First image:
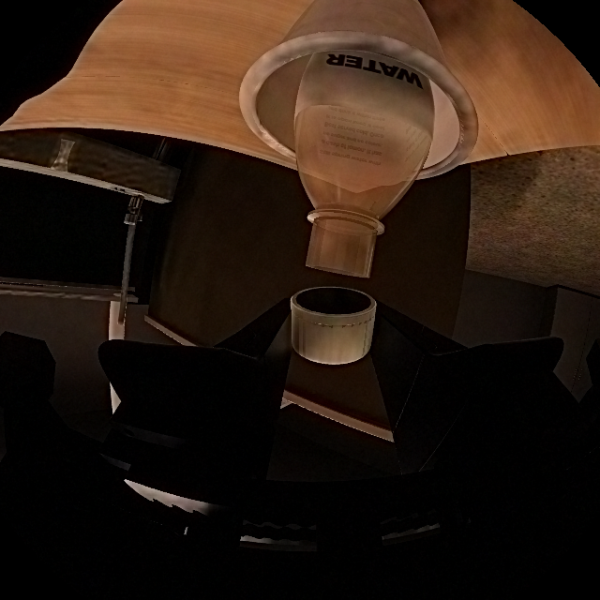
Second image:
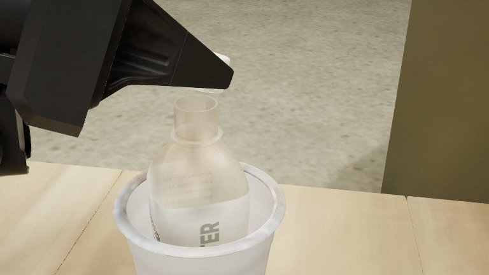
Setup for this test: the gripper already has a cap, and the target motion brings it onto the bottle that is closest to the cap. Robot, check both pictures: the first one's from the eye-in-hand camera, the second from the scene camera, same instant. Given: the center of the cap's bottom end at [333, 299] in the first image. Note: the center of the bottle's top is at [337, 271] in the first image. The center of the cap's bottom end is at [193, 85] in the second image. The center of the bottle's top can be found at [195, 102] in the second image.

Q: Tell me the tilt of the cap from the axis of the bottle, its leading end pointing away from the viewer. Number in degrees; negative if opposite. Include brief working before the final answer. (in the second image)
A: If it were straight, the cap would be seen about 68° from end-on
It's seen about 82° from end-on
Its back end leans 82 - 68 = 14° away from the viewer, so its leading end points toward the viewer
Answer: -14
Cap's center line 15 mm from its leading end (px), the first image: [331, 334]
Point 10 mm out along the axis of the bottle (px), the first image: [332, 297]
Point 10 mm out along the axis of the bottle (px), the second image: [195, 86]
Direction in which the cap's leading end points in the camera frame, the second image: [-0.24, 0.95, 0.22]
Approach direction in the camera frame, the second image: [-0.02, 0.88, 0.47]
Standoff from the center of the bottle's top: 10.4 mm
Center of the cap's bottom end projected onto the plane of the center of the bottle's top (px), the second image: [194, 102]
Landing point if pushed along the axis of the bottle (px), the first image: [338, 271]
